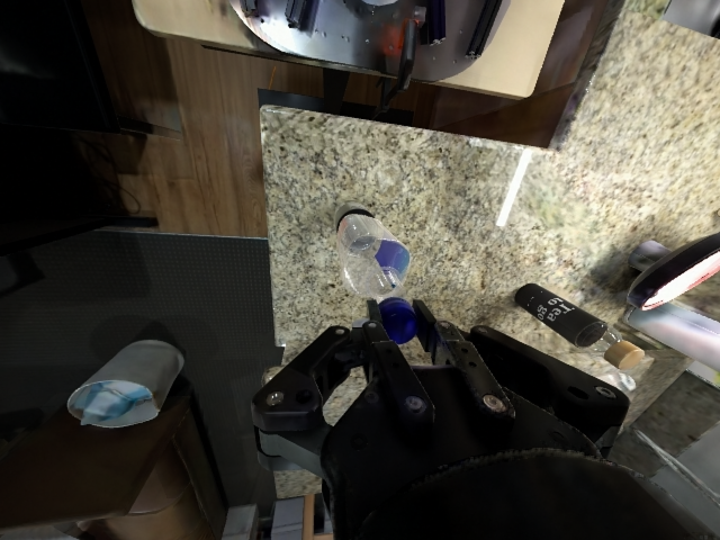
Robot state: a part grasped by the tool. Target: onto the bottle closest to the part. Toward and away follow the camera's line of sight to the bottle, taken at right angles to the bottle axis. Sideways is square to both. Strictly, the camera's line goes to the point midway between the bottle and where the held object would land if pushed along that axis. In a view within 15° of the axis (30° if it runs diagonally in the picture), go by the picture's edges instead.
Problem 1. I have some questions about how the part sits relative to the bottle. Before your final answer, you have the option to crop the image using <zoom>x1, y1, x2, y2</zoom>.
<zoom>330, 240, 450, 360</zoom>
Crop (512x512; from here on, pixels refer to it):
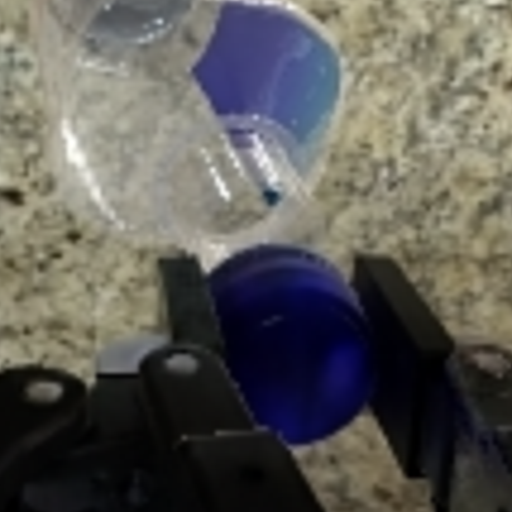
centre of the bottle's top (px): x=258, y=242
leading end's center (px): x=271, y=318
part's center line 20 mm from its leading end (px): x=294, y=380
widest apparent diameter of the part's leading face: 169 px
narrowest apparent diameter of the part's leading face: 147 px
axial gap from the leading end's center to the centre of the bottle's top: 5.8 mm
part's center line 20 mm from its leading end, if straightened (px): x=306, y=392
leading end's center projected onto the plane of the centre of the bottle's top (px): x=263, y=299
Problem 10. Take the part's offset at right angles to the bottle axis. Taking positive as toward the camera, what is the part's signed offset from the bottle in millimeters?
-12.3 mm
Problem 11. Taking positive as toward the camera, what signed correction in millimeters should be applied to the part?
+12.3 mm
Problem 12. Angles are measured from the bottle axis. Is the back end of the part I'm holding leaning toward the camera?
Yes.
